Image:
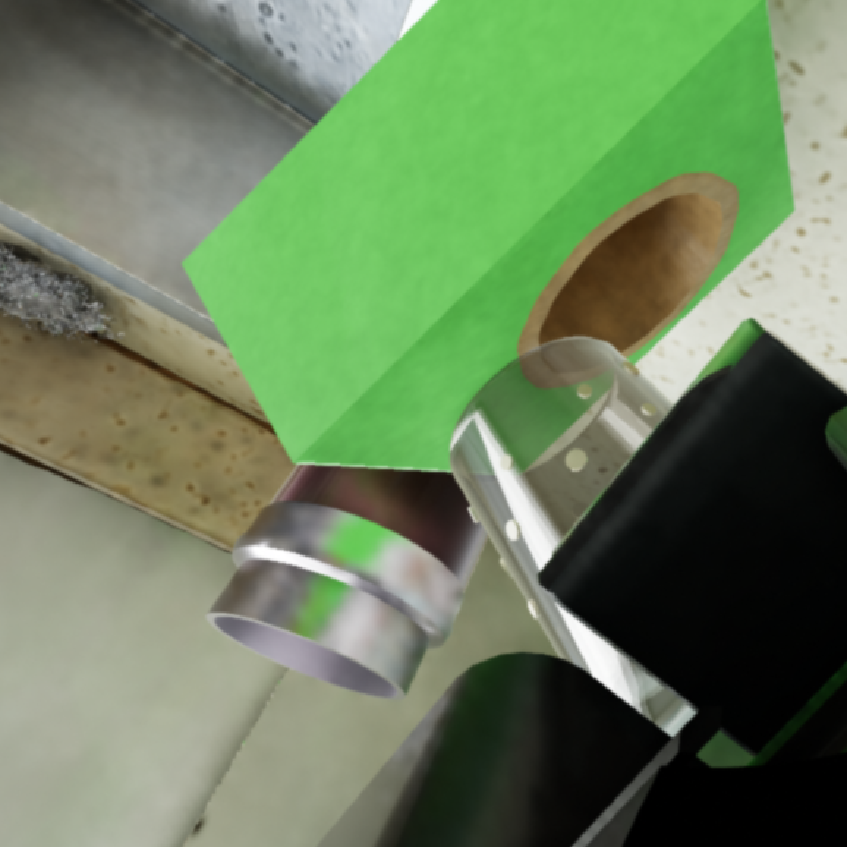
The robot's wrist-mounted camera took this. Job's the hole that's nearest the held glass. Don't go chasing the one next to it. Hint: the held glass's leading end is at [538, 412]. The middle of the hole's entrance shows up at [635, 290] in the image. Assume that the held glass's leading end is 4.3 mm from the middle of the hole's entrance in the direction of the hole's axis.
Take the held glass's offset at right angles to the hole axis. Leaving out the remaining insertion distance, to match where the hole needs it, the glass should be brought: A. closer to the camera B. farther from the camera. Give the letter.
A

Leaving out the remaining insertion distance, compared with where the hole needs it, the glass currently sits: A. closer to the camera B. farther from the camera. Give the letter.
B

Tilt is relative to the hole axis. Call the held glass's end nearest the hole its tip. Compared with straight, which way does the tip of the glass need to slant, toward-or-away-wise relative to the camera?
Toward the camera

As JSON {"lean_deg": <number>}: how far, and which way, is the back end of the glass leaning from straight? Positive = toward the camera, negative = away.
{"lean_deg": 10}
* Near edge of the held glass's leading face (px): [490, 375]
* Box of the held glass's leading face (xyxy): [447, 333, 617, 484]
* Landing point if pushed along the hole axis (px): [527, 398]
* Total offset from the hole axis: 33.5 mm
